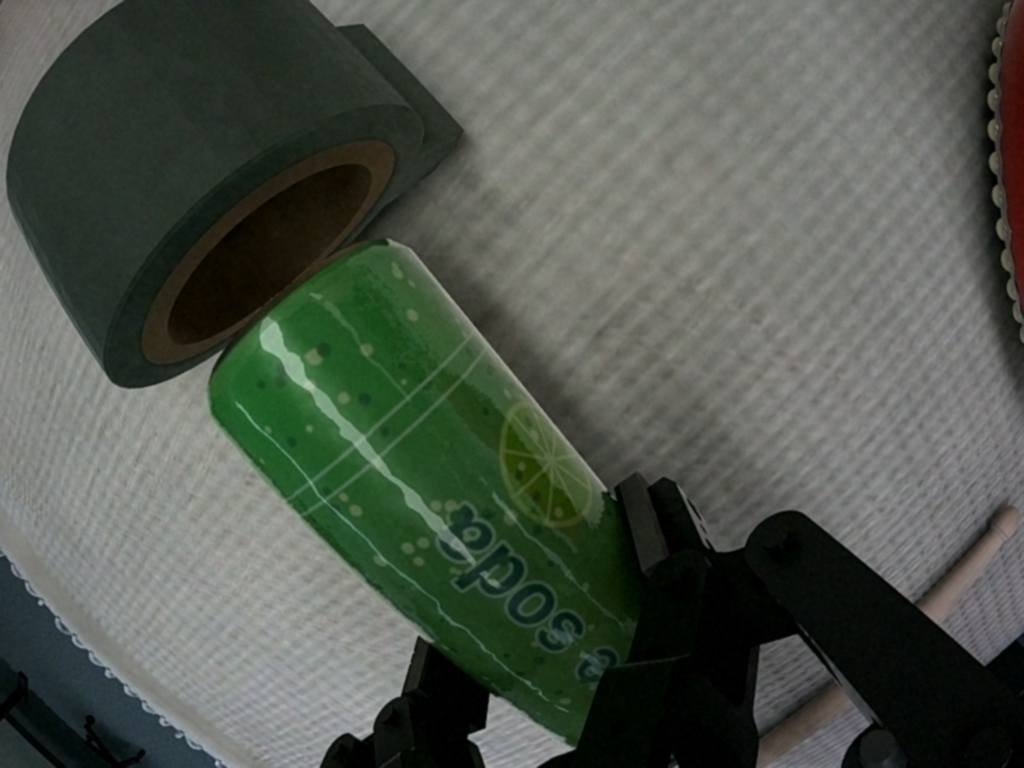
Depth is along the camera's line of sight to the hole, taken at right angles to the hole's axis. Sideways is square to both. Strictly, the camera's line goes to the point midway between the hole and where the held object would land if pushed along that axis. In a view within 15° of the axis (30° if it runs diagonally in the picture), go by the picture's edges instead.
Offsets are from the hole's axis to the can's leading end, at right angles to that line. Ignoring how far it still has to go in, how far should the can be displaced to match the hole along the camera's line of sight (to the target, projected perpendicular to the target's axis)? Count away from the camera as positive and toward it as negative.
+7.2 mm

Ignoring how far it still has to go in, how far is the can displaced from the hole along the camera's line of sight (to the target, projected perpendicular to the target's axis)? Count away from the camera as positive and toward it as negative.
-7.2 mm

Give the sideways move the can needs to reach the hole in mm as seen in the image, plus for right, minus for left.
+4.1 mm

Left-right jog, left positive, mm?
-4.1 mm

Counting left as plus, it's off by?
4.1 mm
